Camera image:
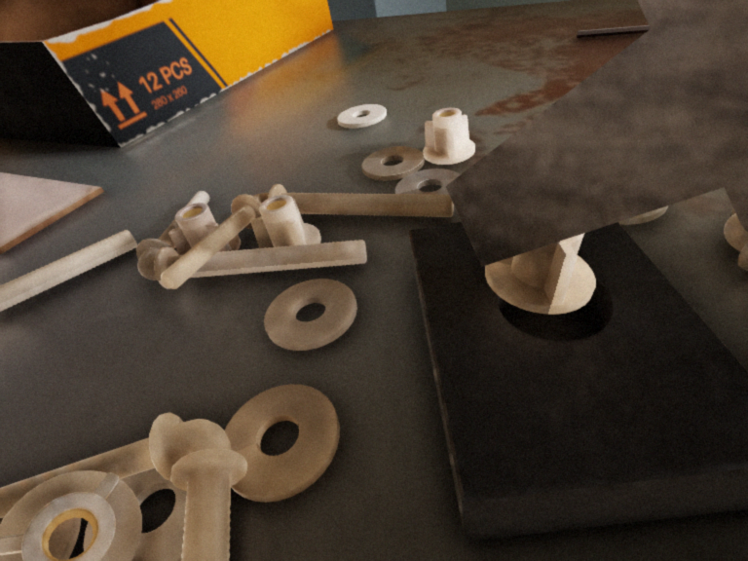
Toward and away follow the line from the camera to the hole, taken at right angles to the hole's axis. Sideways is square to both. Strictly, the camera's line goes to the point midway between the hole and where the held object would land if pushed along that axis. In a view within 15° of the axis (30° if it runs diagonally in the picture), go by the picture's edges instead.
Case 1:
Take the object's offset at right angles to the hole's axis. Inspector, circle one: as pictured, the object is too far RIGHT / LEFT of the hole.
Left

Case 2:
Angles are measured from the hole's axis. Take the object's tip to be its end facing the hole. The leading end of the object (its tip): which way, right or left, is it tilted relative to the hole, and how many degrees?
Left, 8°

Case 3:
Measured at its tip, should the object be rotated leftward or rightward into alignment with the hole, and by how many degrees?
Rightward, 8°

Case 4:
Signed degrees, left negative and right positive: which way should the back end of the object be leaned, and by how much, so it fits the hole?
-8°

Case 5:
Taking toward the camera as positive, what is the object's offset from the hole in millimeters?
-2.3 mm
